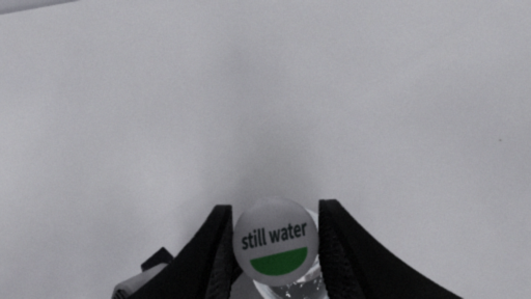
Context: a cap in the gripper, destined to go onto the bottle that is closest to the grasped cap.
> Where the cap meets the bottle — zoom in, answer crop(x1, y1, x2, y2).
crop(180, 109, 370, 299)
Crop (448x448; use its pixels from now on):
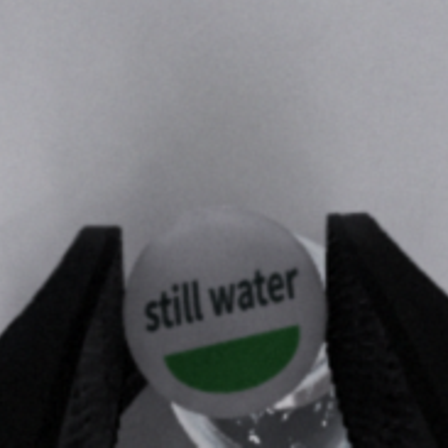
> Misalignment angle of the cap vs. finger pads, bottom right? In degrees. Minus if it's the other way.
-2
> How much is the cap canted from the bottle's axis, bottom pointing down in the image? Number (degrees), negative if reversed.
-16
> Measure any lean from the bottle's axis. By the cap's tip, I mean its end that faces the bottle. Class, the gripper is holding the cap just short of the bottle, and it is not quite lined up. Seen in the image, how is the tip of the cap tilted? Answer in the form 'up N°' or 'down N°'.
up 16°
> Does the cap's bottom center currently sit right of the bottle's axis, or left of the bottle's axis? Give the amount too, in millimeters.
left, 7.9 mm
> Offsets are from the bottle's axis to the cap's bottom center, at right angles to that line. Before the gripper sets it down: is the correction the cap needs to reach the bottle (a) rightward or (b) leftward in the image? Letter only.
a
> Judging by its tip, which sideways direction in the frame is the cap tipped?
Left
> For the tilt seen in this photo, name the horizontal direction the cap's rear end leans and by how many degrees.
Right, 5°
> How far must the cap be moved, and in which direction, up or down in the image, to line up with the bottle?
1.0 mm up
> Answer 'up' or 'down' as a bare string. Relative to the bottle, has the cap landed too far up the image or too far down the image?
down
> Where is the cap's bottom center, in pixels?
[223, 302]
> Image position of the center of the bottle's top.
[271, 301]
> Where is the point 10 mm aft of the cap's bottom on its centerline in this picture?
[225, 309]
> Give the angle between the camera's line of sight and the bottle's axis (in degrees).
10°
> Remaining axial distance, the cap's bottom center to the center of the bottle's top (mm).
Hard to tell when looking along the axis: roughly 0 to 9 mm. A look from the side would help.
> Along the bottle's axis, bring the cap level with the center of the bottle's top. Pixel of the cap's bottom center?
[225, 308]
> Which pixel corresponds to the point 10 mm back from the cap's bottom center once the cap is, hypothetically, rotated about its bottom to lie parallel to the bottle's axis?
[218, 291]
